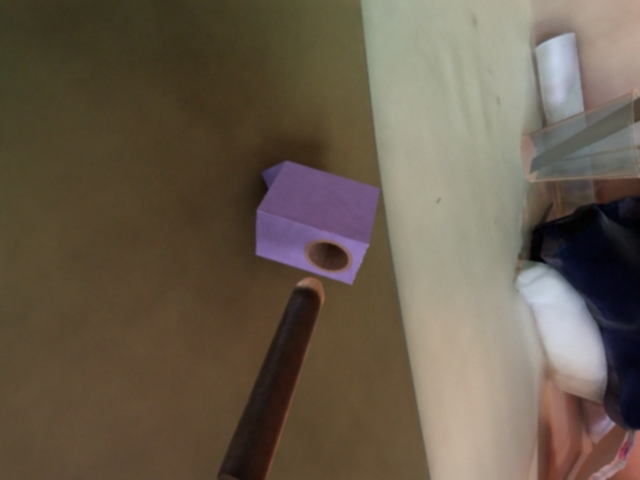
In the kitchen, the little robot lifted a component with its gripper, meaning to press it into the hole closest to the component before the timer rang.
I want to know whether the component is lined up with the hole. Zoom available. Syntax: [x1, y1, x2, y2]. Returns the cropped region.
[220, 170, 470, 420]
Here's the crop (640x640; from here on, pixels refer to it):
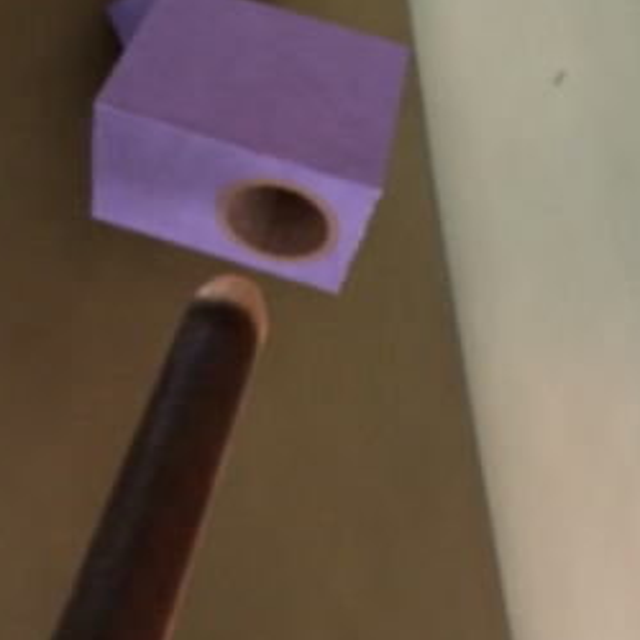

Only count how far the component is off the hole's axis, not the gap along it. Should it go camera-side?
No.

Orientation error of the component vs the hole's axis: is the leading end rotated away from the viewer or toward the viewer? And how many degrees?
0°

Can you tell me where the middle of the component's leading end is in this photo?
(235, 291)

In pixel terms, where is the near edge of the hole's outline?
(288, 188)

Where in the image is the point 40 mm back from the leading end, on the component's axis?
(131, 578)

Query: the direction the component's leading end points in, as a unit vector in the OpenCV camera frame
[0.27, -0.69, 0.67]

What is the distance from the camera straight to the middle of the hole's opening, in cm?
13.2 cm

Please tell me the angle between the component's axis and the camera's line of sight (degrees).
56°

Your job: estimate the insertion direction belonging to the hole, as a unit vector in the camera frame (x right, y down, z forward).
[0.25, -0.70, 0.67]

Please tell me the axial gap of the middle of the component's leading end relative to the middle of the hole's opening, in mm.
18.9 mm

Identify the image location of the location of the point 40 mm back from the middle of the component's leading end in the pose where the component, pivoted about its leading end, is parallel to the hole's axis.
(139, 581)

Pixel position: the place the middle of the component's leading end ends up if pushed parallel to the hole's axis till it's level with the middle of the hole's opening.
(267, 196)
